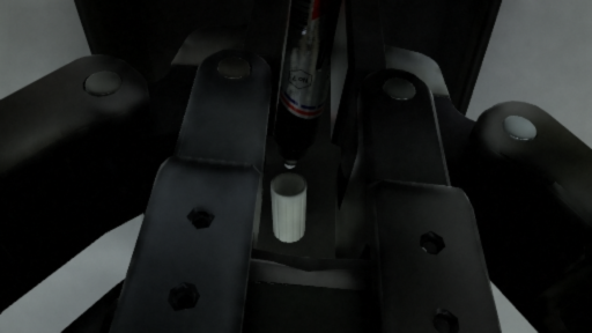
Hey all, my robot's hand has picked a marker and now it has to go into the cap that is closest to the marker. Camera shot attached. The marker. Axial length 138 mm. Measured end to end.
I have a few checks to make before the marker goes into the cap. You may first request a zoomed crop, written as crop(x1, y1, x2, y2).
crop(220, 60, 370, 210)
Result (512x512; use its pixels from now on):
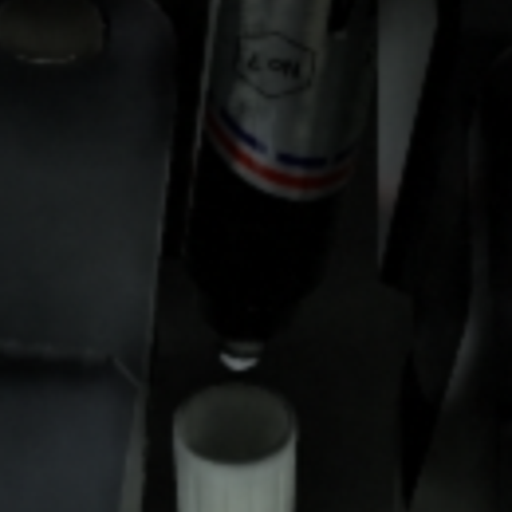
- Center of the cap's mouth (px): [234, 419]
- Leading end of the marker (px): [237, 364]
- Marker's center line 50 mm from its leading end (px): [287, 29]
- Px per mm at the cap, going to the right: 9.0
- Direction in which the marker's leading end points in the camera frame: [-0.09, 0.54, 0.84]
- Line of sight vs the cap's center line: 45°
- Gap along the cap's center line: 8.2 mm
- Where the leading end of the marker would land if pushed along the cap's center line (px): [238, 419]

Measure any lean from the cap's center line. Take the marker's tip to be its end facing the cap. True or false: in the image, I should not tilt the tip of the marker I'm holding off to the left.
True

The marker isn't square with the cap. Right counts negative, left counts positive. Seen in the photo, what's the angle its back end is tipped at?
-5°

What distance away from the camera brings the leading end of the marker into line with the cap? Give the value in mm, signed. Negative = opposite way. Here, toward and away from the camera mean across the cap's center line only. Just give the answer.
0.0

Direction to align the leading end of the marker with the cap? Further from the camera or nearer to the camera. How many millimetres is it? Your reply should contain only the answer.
0.0 mm

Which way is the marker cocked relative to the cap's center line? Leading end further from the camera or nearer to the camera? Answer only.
Further

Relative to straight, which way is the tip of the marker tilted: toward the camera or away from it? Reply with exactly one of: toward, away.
away
